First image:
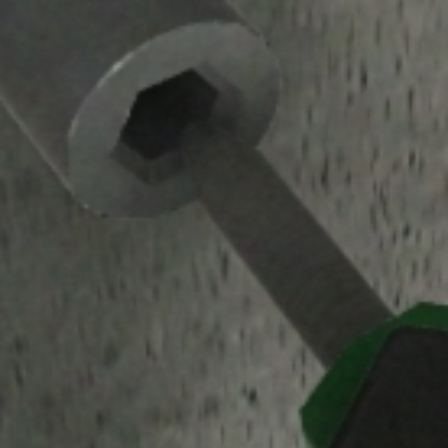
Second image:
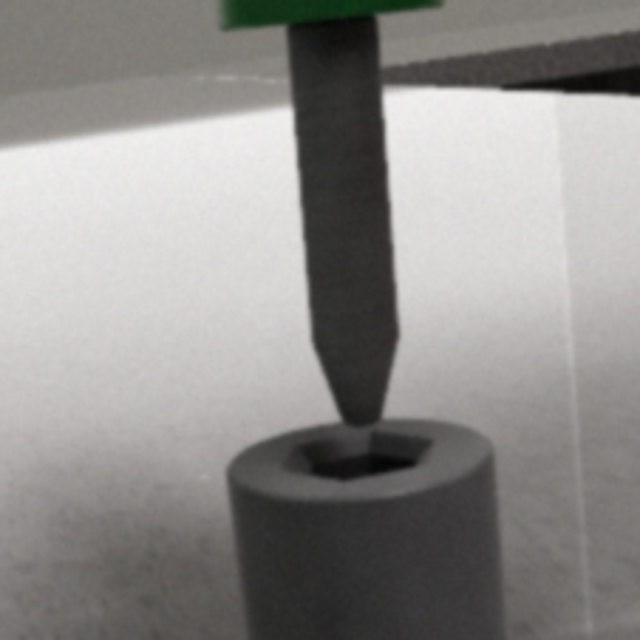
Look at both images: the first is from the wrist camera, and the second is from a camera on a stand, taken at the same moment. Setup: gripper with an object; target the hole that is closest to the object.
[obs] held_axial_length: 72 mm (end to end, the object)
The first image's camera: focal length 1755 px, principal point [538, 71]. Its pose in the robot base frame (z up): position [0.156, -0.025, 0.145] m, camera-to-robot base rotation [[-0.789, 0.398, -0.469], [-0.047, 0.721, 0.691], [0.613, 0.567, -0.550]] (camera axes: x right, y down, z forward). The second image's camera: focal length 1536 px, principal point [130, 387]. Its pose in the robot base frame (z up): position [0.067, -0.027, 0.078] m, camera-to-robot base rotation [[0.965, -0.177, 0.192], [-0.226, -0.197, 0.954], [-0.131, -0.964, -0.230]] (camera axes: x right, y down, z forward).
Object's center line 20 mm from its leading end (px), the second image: [343, 176]
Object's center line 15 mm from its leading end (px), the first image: [279, 240]
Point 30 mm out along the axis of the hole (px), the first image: [363, 342]
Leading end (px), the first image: [194, 131]
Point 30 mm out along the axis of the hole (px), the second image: [320, 88]
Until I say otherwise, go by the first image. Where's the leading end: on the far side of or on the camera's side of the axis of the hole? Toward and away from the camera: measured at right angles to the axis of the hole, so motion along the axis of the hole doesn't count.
Camera's side
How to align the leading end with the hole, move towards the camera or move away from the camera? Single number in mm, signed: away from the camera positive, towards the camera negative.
2
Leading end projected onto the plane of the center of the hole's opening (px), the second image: [365, 460]
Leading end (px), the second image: [361, 422]
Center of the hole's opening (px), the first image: [178, 125]
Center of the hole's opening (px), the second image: [357, 454]
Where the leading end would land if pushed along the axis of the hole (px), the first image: [176, 111]
